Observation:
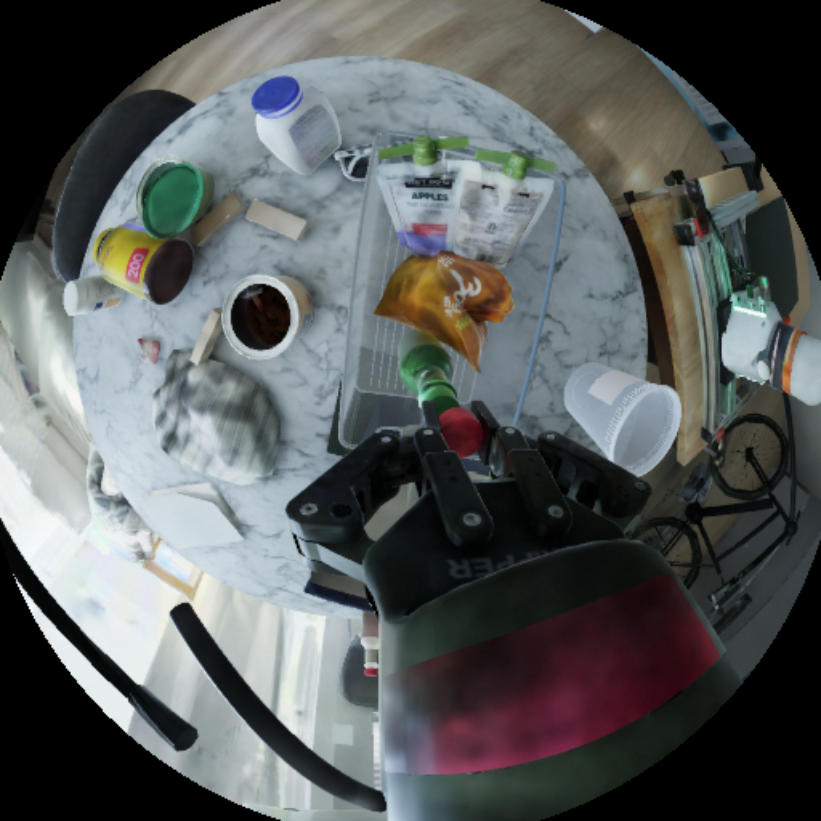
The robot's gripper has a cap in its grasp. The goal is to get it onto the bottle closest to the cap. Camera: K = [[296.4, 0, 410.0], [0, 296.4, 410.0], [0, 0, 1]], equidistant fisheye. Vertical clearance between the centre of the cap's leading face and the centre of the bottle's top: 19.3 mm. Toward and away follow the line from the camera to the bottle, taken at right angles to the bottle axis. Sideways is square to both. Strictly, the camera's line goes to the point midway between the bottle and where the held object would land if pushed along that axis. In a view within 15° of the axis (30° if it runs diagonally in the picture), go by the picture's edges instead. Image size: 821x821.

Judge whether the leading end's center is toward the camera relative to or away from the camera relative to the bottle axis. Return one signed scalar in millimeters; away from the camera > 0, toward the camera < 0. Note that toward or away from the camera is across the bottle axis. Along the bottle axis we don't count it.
2.2

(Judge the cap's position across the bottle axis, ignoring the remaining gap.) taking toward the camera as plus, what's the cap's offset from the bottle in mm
-2.2 mm

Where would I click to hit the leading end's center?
(456, 427)

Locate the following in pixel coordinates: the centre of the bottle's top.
(442, 411)

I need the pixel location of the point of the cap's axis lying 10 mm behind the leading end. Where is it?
(460, 436)

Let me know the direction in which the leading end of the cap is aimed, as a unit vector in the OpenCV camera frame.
[-0.07, -0.41, 0.91]

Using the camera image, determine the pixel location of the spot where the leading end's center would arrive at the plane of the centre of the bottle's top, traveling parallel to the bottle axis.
(449, 412)
